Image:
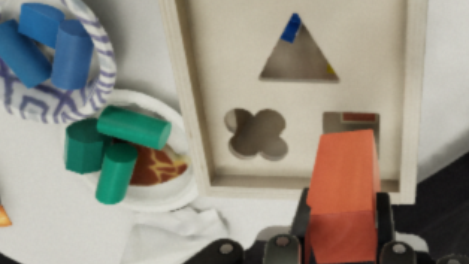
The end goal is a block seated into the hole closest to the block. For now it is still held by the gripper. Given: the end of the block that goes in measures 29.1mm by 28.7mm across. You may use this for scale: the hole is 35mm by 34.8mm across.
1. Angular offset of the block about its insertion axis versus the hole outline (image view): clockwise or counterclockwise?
counterclockwise
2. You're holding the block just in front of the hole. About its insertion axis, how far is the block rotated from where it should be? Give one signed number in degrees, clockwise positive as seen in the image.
-9°
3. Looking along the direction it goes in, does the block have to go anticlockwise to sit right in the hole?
No
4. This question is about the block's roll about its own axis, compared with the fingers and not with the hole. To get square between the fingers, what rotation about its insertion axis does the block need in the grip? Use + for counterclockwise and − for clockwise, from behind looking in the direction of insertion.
-11°
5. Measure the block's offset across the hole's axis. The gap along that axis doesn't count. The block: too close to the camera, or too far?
Too close
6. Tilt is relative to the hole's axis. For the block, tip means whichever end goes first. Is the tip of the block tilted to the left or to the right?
The tip is tilted to the left.
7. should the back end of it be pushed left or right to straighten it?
left
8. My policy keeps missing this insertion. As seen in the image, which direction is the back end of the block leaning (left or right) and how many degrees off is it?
Right, 2 degrees
